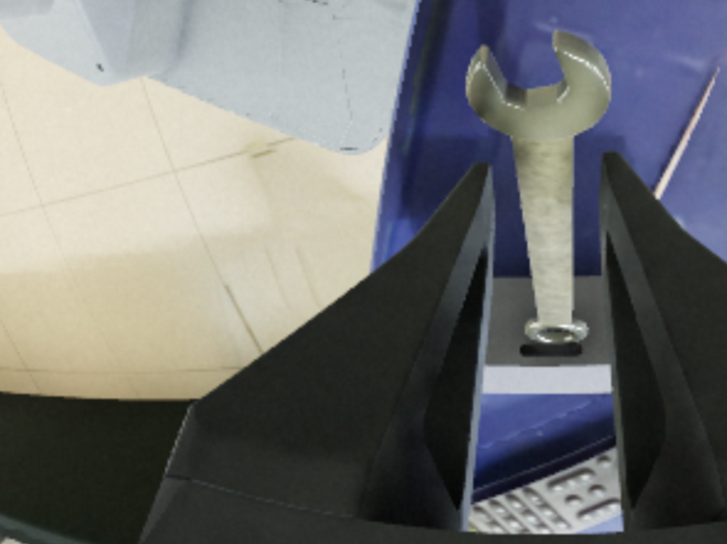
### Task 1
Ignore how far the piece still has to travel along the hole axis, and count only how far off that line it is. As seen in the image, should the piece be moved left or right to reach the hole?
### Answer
Left

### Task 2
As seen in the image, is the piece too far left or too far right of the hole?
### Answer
Too far right

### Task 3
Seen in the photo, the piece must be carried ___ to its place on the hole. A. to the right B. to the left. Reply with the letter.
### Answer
B

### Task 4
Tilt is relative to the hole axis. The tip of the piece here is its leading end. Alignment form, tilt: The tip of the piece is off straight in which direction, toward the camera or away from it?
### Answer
The tip is off straight by 10° away from the camera.

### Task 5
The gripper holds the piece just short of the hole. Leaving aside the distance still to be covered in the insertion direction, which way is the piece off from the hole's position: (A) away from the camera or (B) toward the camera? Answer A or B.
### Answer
A

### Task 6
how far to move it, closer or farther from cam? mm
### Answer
closer, 2.2 mm

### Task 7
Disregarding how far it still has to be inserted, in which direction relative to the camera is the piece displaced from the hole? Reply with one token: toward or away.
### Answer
away
